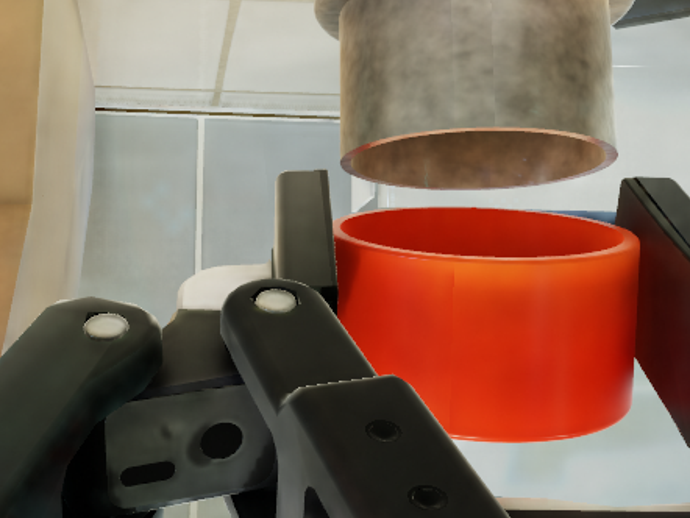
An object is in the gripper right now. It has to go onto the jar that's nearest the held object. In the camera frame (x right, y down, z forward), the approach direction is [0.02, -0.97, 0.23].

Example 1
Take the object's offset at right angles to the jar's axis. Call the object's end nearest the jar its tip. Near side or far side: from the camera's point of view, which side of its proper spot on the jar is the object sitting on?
Far side
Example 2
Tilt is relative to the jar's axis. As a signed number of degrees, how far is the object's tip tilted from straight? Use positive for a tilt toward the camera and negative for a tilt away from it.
+20°
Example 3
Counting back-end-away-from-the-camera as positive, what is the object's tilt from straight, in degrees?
20 degrees
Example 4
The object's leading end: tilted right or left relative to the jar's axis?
Right
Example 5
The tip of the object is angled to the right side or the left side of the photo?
It is angled to the right side.
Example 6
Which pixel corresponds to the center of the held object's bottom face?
[477, 229]
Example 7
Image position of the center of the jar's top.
[475, 162]
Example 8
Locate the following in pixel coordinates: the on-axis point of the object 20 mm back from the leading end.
[473, 367]
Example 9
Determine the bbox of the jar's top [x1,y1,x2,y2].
[339, 127, 617, 190]
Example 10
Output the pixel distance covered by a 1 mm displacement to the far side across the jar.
1.6
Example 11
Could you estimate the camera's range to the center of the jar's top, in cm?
16.4 cm
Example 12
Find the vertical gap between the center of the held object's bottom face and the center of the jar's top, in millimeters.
9 mm
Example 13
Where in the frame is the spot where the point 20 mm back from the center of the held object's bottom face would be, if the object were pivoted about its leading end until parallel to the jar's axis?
[482, 374]
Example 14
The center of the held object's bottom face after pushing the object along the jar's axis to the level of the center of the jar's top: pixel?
[475, 167]
